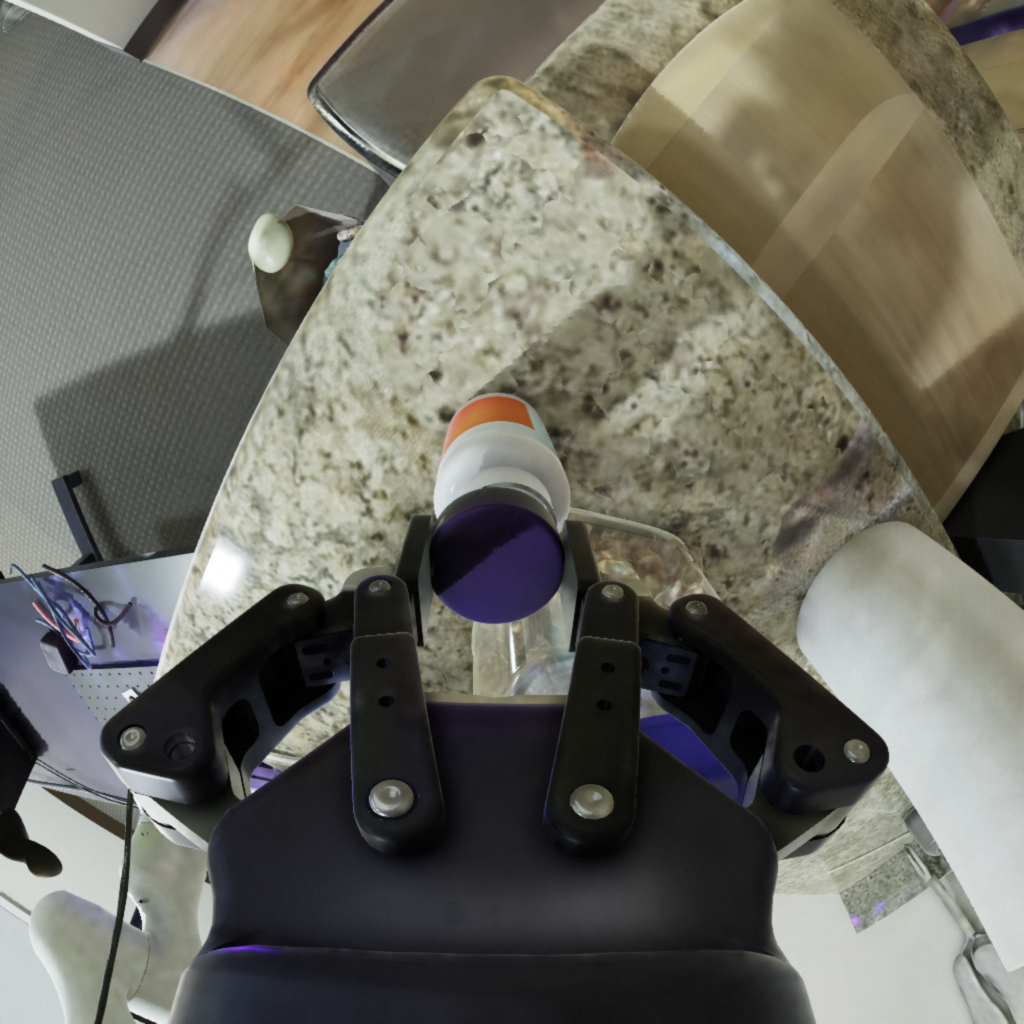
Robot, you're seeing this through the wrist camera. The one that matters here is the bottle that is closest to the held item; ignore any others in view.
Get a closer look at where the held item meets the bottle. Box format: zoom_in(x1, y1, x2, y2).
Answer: zoom_in(420, 430, 620, 630)
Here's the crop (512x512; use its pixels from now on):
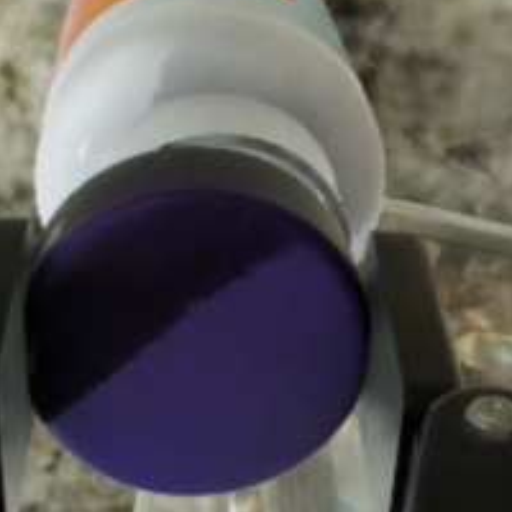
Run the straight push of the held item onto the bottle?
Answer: Not yet. Move the held item 3.6 mm right. Then slide it straight on.
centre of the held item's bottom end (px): (191, 297)
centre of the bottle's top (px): (218, 258)
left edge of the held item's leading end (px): (27, 309)
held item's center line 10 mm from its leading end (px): (194, 339)
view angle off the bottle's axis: 27°
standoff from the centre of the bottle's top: 9.3 mm
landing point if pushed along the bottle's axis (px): (189, 262)
